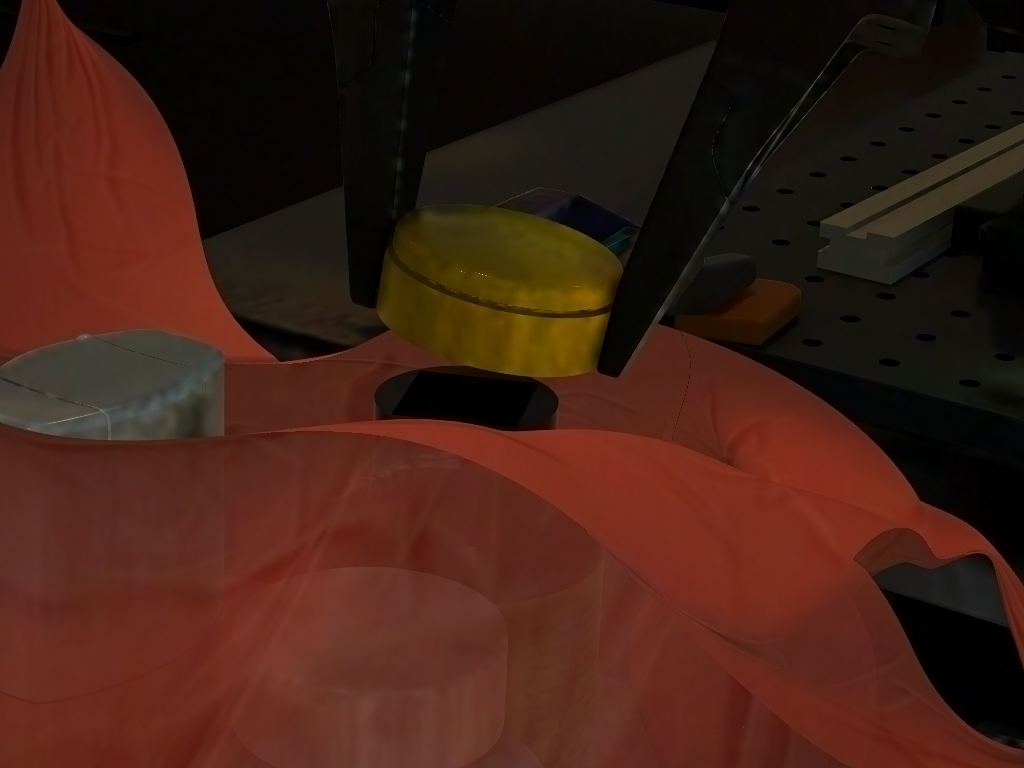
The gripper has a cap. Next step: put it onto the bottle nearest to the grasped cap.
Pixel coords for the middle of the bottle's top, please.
(466, 398)
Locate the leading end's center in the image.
(493, 327)
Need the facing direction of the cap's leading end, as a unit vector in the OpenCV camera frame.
[-0.21, 0.91, 0.37]
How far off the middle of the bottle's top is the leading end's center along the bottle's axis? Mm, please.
13.3 mm
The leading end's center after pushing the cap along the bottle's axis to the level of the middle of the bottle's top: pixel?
(489, 401)
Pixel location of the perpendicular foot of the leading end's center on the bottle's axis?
(469, 324)
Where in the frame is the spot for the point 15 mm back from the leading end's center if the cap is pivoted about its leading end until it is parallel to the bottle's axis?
(497, 241)
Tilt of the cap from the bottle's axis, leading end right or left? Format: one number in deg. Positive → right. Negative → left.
-9
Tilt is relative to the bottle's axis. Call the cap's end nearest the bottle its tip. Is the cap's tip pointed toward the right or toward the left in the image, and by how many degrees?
Toward the left, 9°
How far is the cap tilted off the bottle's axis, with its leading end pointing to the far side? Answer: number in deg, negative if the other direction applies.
+1
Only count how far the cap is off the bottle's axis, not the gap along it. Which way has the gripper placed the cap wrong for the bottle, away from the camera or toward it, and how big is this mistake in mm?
Toward the camera, 1.0 mm.
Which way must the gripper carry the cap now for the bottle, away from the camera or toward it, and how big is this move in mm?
Away from the camera, 1.0 mm.
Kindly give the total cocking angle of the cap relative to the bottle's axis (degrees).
9°
